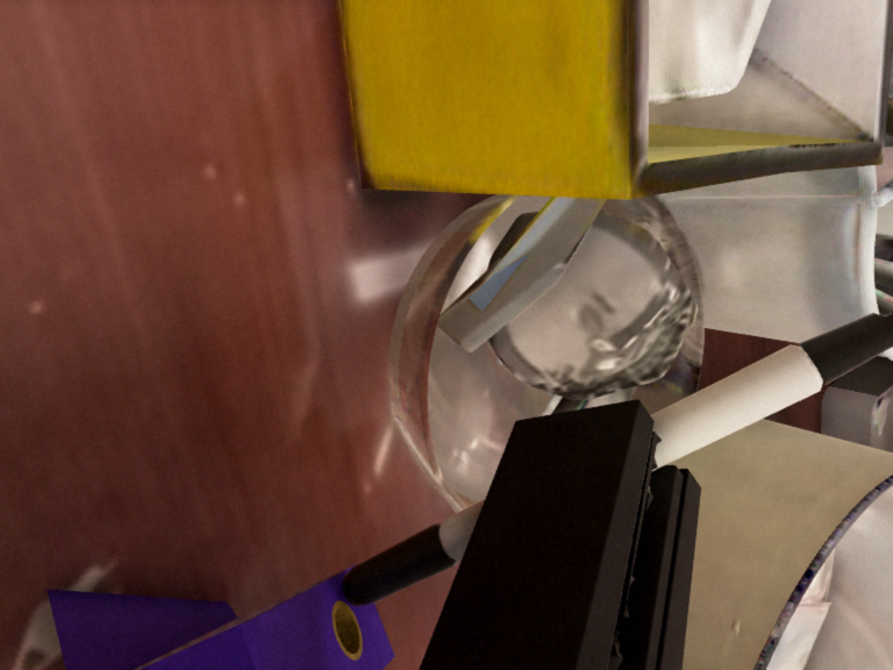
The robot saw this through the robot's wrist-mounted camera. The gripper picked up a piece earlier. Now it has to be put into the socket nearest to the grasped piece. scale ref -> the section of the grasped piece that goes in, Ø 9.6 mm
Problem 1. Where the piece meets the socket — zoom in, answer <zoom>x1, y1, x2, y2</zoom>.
<zoom>300, 480, 490, 670</zoom>
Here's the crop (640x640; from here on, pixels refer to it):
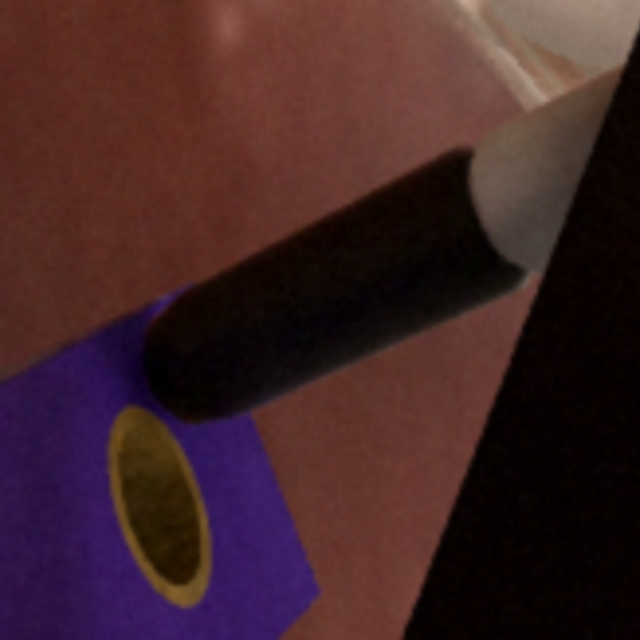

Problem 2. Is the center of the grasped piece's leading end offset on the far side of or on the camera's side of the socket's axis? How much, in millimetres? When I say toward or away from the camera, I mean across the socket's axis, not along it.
Far side, 4.6 mm

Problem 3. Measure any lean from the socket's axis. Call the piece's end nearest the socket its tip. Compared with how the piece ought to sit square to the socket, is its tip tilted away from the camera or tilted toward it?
Away from the camera

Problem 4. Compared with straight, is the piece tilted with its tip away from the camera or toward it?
It's tilted with its tip away from the camera.

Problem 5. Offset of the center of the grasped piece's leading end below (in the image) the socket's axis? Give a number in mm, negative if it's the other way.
-7.5

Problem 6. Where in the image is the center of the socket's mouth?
x=160, y=504

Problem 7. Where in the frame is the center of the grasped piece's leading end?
x=169, y=373

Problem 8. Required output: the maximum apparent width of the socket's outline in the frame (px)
168 px

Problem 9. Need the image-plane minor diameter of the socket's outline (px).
69 px

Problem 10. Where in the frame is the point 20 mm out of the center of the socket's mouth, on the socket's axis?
x=426, y=387

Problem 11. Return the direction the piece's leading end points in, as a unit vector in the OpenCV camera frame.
[-0.82, 0.49, 0.30]

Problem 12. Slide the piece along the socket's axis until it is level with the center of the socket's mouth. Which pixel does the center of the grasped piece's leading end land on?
x=149, y=382
